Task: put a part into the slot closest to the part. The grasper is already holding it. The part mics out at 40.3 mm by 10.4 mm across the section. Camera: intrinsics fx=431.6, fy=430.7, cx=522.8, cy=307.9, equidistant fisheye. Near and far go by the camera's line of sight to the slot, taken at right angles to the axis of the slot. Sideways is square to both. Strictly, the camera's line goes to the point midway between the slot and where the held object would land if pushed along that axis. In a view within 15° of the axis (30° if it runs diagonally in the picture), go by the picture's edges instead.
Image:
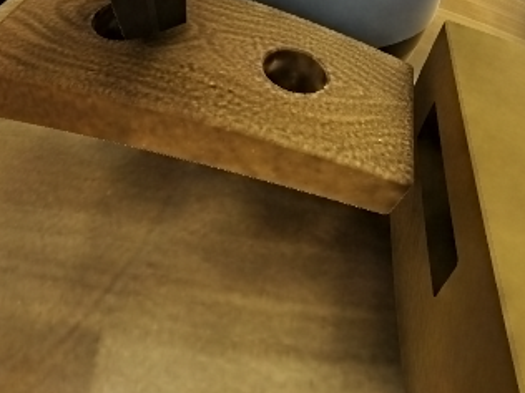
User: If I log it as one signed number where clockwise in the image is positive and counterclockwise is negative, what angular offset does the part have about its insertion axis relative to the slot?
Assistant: 2°
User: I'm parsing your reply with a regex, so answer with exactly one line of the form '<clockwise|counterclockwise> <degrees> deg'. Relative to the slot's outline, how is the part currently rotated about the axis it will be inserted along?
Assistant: clockwise 2 deg
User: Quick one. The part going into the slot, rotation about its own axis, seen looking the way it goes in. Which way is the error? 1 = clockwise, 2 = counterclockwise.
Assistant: 1
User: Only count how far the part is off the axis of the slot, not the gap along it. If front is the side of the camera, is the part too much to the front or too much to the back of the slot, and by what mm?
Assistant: Too much to the back, 15.7 mm.
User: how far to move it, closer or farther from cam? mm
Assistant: closer, 15.7 mm
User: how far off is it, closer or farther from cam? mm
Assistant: farther, 15.7 mm
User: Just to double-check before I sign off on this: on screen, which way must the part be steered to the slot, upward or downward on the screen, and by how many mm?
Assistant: Downward, 9.8 mm
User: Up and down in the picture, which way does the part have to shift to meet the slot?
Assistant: Down
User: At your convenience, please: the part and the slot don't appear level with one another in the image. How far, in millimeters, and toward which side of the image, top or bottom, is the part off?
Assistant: Toward the top, 9.8 mm
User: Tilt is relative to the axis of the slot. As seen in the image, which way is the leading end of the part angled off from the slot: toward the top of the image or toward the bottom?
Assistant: bottom
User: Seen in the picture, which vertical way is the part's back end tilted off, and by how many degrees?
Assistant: Up, 10°
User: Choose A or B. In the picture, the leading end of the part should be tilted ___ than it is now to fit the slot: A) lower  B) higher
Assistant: B
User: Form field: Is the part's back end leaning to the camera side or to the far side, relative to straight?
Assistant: The back end leans 7° to the camera side.
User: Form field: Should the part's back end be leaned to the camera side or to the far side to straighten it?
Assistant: The back end should be leaned 7° to the far side.
